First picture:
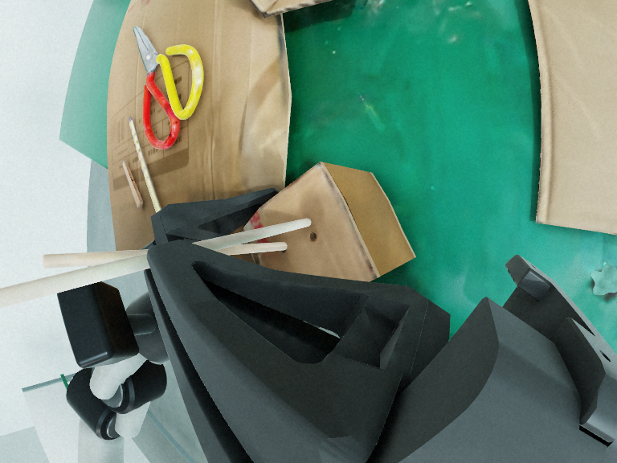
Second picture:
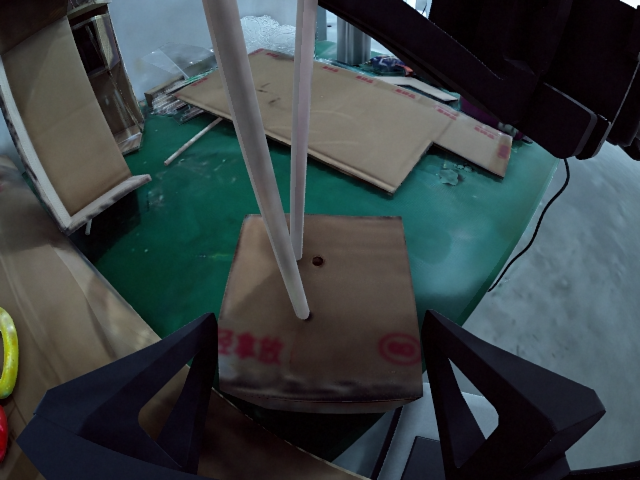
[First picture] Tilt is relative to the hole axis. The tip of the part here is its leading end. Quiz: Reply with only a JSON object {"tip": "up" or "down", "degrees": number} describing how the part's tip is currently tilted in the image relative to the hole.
{"tip": "up", "degrees": 4}
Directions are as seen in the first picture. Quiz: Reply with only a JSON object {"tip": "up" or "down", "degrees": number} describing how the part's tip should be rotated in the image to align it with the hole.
{"tip": "down", "degrees": 4}
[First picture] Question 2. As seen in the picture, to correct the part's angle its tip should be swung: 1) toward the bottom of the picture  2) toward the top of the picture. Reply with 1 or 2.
1
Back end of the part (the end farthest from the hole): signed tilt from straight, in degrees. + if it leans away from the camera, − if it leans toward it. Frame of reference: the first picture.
-5°
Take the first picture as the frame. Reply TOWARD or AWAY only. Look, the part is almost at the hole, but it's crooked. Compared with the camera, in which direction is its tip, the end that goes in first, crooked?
AWAY
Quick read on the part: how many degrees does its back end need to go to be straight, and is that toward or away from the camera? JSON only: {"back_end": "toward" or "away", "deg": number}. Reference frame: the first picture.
{"back_end": "away", "deg": 5}
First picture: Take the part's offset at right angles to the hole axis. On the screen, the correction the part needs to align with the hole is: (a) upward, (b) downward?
(b) downward
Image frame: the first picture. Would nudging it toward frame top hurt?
Yes
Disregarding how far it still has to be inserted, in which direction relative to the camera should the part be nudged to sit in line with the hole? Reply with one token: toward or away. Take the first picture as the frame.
toward
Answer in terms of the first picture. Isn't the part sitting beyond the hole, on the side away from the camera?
Yes
